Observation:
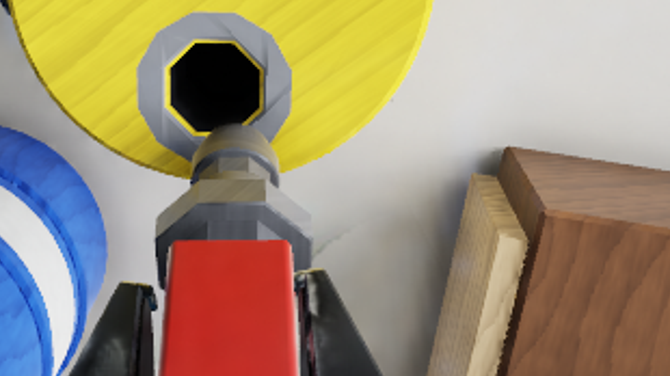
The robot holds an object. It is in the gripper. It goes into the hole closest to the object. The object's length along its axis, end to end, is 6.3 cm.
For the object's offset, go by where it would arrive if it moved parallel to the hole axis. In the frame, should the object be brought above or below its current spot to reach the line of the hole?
Above

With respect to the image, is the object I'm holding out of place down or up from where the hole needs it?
down

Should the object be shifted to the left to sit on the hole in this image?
Yes

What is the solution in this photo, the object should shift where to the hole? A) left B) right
A

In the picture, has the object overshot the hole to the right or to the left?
It has overshot to the right.

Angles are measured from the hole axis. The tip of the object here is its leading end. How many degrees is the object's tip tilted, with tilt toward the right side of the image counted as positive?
-5°

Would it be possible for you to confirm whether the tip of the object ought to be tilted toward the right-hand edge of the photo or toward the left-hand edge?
It ought to be tilted toward the right-hand edge.

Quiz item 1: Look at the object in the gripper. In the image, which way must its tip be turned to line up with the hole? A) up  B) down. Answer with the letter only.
B

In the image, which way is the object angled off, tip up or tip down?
Tip up

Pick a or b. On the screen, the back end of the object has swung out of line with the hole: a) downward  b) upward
a
